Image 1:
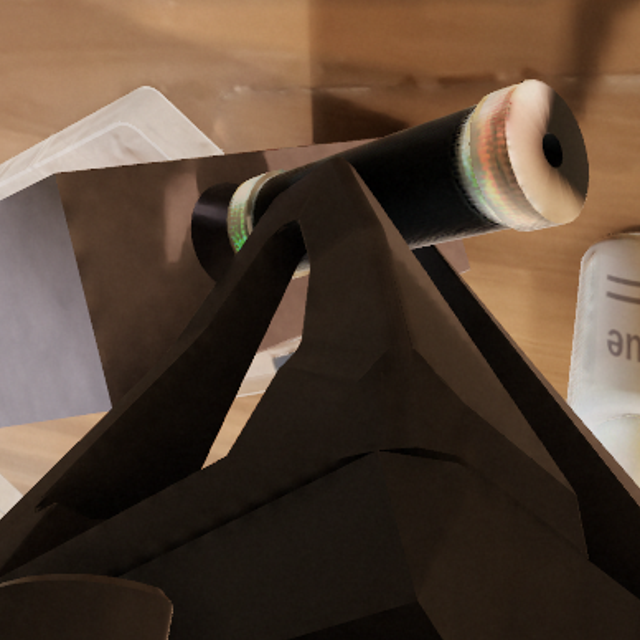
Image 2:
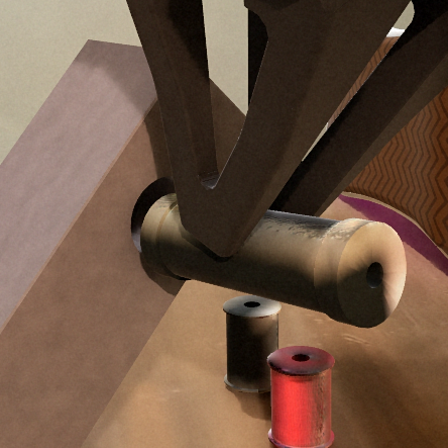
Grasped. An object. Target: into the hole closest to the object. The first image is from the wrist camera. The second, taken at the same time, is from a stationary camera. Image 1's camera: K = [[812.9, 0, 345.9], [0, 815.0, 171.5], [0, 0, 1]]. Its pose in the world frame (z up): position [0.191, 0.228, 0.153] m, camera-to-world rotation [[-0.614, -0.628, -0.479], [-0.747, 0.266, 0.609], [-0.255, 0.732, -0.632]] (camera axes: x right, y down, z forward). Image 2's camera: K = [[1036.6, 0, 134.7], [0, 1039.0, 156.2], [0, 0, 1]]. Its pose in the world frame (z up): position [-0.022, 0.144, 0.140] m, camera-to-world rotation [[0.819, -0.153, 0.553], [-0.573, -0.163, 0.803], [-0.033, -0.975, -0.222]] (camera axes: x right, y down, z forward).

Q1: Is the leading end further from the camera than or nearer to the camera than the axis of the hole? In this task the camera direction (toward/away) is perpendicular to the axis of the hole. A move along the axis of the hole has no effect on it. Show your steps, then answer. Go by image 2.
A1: Image 2: leading end at (172, 234), hole at (166, 218)
Image 1: leading end at (268, 229), hole at (235, 236)
Let g be the gap along the axis, d the offset away from image 2's camera, and s the offset downward in image 2
s ≈ 3.1 mm
In image 2 it looks 2.5 mm out along the axis: 0.63 g + 0.77 d - 0.01 s = 2.5
In image 1 it looks 6.2 mm out along the axis: 0.69 g - 0.16 d + 0.71 s = 6.2
Solving: g = 5.5 mm, d = -1.2 mm
So: Nearer

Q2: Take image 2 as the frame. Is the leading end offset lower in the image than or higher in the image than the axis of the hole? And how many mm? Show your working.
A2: Leading end at (172, 234), hole at (166, 218)
Gap along the axis ≈ 5.6 mm
Pushed straight in, it lands at (158, 229)
Its miss has a component of 12.7 px toward the bottom of the picture
Scale that way ≈ 4.1 px/mm
Offset = 12.7 / 4.1 = 3.1 mm
So: 3.1 mm lower

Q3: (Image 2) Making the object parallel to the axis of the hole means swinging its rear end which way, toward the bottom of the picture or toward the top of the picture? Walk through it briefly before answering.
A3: Leading end at (172, 234)
50 mm back along its center line: (327, 266)
If it were straight, that would be at (321, 289)
The difference has a component of 24.6 px toward the top of the picture
At about 4.98 px/mm, that's 24.6 / 4.98 = 4.9 mm
Its rear end leans asin(4.9 / 50) = 6° that way, so its leading end points toward the bottom of the picture
So: Down
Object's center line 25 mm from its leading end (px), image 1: (361, 203)
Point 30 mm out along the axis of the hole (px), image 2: (247, 247)
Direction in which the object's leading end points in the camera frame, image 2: [-0.60, -0.07, 0.80]
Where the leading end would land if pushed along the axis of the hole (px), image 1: (248, 235)
